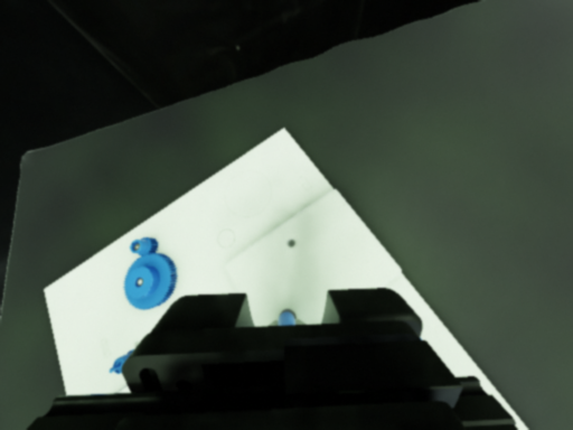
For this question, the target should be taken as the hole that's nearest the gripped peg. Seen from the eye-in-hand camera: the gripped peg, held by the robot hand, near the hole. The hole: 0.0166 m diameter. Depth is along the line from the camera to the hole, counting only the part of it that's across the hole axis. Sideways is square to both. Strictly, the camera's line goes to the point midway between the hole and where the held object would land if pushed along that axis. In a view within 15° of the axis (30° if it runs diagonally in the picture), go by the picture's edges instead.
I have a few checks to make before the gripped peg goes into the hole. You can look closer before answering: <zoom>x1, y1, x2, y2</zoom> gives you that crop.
<zoom>210, 270, 330, 390</zoom>
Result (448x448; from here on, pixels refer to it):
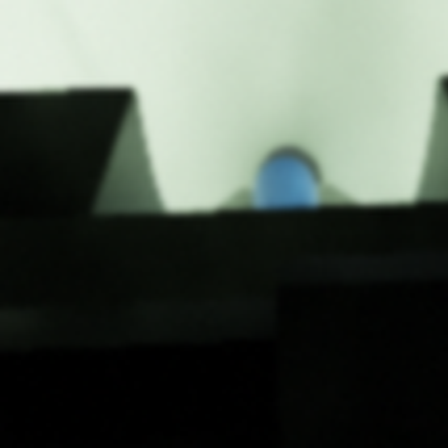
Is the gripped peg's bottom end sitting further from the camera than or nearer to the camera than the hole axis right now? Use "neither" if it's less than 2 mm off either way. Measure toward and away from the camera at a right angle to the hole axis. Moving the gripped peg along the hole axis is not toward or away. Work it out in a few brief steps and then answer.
Leading end at [284, 189], hole at [289, 180]
Gap along the axis ≈ 5.0 mm
Pushed straight in, it lands at [287, 182]
Its miss has a component of 2.2 px further from the camera
Scale that way ≈ 4.1 px/mm
Offset = 2.2 / 4.1 = 0.5 mm
So: neither
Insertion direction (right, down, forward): [0.13, 0.22, 0.97]
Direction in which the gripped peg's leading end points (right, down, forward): [-0.01, 0.22, 0.98]
